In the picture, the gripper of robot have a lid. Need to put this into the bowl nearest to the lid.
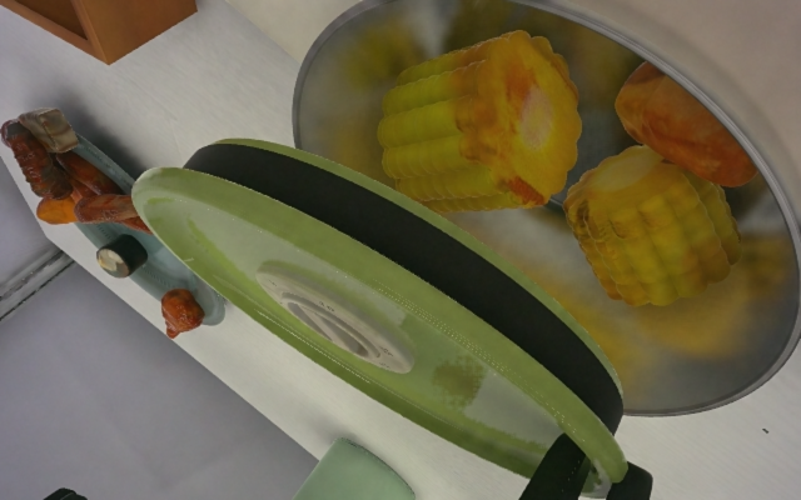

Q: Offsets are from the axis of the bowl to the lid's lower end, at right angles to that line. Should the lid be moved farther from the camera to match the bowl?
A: No
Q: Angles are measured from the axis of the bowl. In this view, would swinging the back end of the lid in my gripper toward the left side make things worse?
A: No
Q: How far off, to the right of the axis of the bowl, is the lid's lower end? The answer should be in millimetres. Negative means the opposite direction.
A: -11.0
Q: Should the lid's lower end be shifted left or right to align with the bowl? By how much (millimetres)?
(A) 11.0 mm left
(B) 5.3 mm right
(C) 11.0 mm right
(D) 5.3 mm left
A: C
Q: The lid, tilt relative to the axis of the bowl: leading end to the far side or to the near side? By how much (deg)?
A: near side, 11°
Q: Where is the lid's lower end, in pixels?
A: (395, 298)
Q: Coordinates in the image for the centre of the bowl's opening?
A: (498, 245)
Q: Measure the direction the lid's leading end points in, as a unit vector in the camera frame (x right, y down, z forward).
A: [0.51, -0.79, 0.33]
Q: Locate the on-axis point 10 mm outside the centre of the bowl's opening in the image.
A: (476, 275)
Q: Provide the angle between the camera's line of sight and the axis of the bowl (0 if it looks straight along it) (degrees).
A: 53°
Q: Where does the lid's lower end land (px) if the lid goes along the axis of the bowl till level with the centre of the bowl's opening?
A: (434, 250)
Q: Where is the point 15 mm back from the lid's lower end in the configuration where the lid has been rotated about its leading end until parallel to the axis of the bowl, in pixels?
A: (357, 345)
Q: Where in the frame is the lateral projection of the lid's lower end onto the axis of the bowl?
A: (459, 298)
